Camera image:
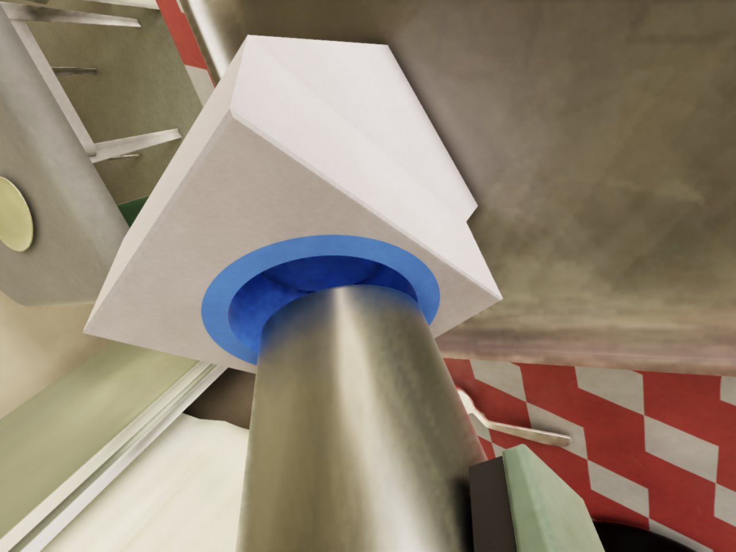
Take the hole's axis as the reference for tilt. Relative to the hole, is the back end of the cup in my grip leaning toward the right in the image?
Yes
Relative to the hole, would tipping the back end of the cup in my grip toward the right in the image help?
No
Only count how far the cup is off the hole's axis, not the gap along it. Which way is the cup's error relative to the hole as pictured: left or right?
Right
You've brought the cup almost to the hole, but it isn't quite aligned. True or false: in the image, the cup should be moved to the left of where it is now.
True
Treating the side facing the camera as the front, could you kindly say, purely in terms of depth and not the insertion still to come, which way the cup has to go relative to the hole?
Toward the front
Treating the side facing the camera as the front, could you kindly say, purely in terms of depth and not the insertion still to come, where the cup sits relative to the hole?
Behind it
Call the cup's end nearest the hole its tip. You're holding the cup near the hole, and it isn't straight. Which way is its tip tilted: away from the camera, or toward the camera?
toward
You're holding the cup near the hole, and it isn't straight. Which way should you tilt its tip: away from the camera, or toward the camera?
away
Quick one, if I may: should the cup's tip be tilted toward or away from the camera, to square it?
Away
